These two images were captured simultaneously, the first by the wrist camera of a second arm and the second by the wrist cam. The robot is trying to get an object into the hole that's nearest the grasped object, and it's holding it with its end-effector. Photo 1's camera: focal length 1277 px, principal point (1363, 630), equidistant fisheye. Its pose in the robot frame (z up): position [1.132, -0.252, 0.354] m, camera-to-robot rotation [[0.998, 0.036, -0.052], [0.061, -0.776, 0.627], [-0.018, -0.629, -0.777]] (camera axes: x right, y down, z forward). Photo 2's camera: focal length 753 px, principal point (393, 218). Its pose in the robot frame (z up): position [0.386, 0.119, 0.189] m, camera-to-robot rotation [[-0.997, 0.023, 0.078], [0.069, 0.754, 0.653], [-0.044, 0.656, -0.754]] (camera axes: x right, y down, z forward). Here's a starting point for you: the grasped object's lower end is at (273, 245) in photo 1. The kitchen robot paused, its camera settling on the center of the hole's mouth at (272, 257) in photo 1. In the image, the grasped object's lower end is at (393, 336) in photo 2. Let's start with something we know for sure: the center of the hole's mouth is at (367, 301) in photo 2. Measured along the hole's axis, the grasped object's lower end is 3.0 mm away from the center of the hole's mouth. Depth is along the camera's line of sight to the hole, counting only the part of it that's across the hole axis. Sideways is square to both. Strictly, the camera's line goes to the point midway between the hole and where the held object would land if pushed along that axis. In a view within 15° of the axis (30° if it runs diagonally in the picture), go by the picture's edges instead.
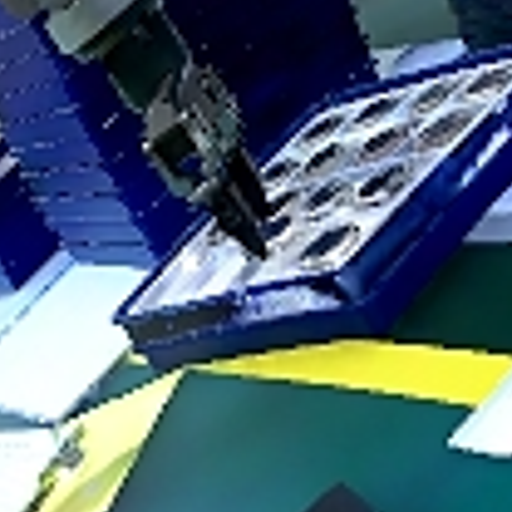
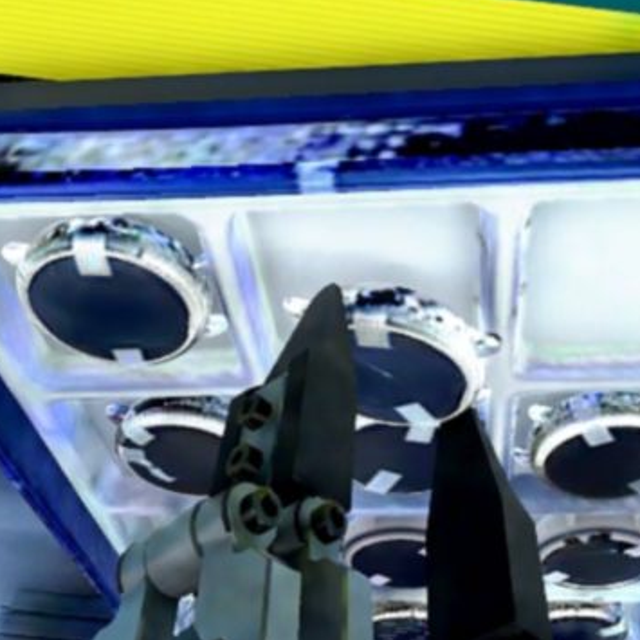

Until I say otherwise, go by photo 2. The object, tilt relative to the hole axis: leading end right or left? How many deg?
Right, 8 degrees
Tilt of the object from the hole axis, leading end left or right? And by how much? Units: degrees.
Right, 8 degrees
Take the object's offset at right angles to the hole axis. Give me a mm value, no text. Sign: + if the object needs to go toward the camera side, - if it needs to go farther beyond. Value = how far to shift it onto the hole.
8.1
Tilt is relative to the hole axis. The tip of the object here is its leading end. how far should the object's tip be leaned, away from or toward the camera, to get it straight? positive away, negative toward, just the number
+4°
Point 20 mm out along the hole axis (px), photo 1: (259, 232)
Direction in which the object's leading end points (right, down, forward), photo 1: [-0.14, 0.66, 0.74]
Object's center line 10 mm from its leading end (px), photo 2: (385, 371)
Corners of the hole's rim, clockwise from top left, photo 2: (218, 209), (493, 202), (489, 378), (267, 379)
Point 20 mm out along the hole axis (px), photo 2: (360, 370)
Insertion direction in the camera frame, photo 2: [0.04, -0.66, 0.75]
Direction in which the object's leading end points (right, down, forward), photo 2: [0.19, -0.69, 0.69]
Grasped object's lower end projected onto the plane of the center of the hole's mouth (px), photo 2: (394, 326)
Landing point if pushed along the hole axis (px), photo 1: (275, 249)
